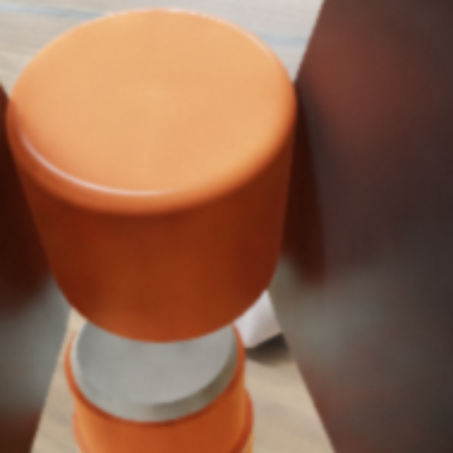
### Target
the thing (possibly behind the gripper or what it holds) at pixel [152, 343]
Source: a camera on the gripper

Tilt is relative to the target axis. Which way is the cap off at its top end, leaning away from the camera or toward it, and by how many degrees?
Toward the camera, 16°
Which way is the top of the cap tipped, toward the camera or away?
toward
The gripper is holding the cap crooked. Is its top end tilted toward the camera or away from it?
toward
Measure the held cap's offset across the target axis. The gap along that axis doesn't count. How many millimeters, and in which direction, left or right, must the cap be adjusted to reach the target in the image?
2.8 mm, left
